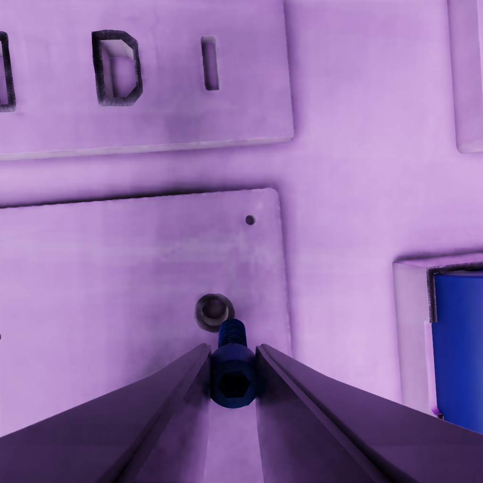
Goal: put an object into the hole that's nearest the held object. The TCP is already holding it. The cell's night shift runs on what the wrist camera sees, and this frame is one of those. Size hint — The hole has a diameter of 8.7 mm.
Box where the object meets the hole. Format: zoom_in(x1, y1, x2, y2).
zoom_in(170, 260, 290, 380)
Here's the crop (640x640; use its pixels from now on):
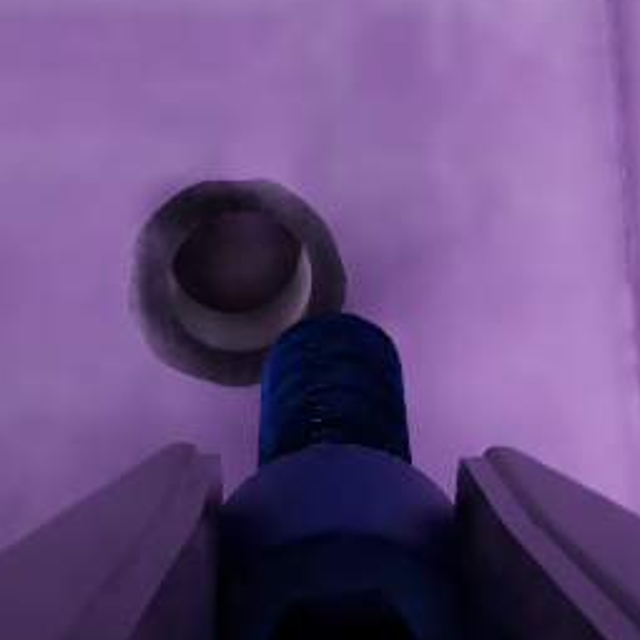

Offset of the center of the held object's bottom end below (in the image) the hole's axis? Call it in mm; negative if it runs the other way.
3.7

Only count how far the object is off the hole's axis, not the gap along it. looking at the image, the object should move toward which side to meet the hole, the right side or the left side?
the left side

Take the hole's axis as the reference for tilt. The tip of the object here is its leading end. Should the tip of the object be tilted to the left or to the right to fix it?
The tip should be tilted to the left.

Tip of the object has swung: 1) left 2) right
2

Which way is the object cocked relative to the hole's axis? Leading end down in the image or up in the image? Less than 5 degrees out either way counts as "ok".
up

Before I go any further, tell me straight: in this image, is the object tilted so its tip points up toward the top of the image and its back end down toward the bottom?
Yes

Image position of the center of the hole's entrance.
[240, 282]

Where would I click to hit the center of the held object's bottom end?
[332, 374]

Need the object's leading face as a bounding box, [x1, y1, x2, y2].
[261, 308, 402, 439]

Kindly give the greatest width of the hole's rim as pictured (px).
145 px

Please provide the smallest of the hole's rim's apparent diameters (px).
140 px

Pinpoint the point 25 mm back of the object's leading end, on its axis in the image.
[338, 621]

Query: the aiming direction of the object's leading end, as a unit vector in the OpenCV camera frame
[-0.04, -0.19, 0.98]

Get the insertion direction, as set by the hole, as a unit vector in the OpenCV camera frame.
[-0.11, -0.03, 0.99]

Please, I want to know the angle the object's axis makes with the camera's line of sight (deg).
25 degrees

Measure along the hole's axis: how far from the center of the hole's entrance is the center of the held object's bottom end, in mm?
Hard to tell when looking along the axis: probably 3 to 15 mm. A look from the side would help.

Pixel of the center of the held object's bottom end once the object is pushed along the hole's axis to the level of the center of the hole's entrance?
[321, 339]
